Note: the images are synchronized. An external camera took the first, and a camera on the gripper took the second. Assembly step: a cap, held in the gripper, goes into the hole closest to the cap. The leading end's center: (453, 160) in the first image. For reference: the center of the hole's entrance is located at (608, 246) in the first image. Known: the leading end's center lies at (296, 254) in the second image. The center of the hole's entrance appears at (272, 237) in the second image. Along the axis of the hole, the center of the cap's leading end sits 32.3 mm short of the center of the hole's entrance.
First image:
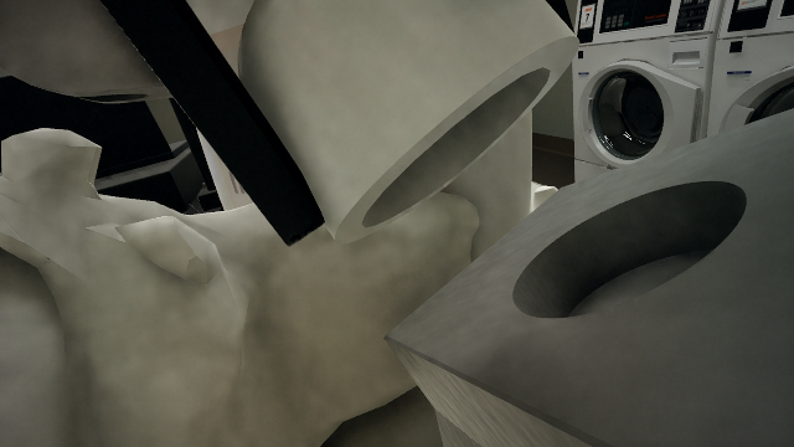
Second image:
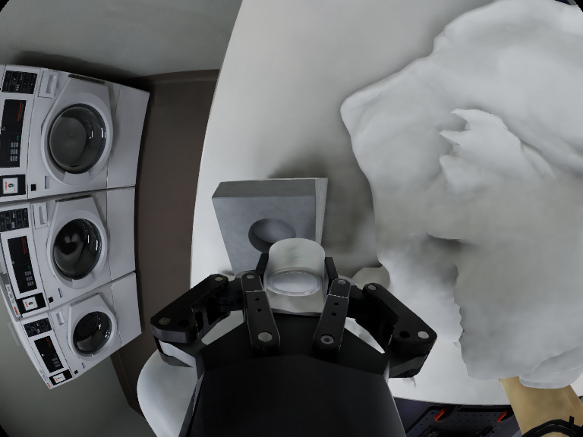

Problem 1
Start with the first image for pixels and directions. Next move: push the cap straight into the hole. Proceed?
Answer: Not yet. Swing the cap's tail end 5° to the right and 8° nearer to the camera, pivoting on its leading end. Shift the cap 13.2 mm to the right and 22.7 mm further from the camera. Then slide it straight in.
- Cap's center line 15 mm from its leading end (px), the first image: (393, 88)
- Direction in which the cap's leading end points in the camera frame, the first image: [0.61, 0.79, -0.11]
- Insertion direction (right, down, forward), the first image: [0.58, 0.82, 0.05]
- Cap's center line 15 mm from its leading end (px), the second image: (296, 271)
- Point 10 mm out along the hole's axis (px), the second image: (271, 245)
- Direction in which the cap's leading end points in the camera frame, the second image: [0.05, -0.73, 0.68]
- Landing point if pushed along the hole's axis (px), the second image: (298, 228)
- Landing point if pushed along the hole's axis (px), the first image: (569, 329)
